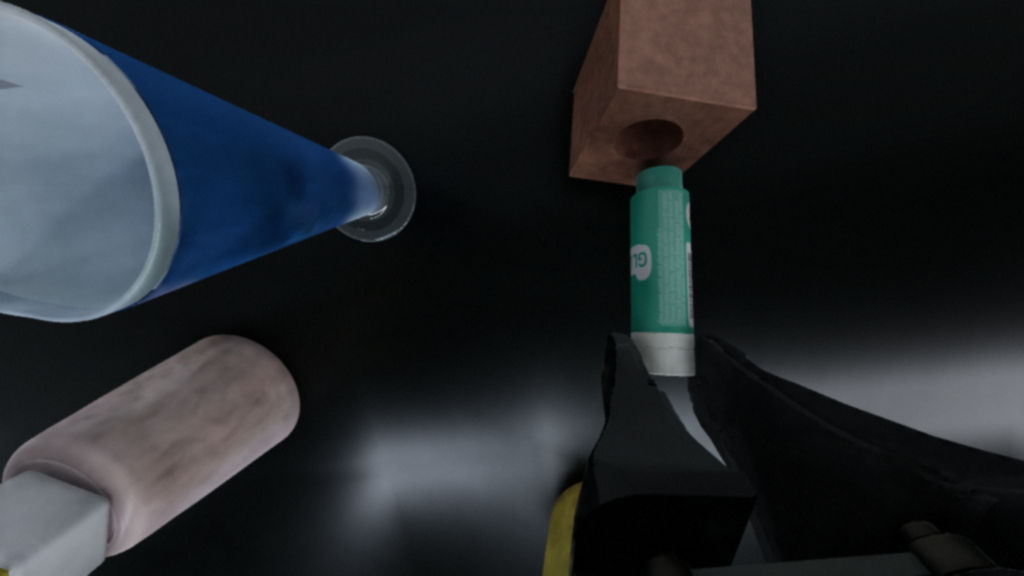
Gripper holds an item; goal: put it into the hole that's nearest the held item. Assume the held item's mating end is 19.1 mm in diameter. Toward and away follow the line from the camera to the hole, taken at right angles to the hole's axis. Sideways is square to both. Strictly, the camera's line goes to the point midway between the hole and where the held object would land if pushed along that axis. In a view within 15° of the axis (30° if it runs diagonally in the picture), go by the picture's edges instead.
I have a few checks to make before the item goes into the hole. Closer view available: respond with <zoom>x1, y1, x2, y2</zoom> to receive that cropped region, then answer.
<zoom>540, 110, 840, 410</zoom>
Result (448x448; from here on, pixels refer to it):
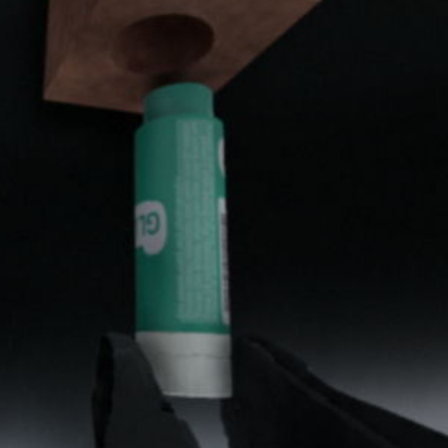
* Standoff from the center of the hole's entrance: 5.4 mm

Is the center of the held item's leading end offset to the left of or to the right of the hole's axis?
Right

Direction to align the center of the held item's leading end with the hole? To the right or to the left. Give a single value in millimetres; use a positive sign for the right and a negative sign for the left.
-3.7
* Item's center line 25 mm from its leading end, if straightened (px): x=176, y=198
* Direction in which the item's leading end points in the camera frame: [0.04, -0.99, 0.15]

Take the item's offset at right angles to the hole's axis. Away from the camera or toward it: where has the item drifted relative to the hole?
Away from it

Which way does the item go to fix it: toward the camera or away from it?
Toward the camera, 13.3 mm.
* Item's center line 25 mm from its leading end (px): x=178, y=200
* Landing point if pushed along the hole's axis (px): x=177, y=77
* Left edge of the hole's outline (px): x=108, y=53
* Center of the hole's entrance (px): x=160, y=46
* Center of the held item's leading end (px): x=176, y=98
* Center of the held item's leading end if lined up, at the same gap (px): x=159, y=69
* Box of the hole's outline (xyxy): [108, 14, 214, 74]

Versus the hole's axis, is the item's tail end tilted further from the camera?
Yes

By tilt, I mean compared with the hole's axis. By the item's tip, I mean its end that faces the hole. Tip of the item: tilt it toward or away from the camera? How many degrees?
Away, 4°

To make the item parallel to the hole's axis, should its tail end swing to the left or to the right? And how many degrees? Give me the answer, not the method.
1° left
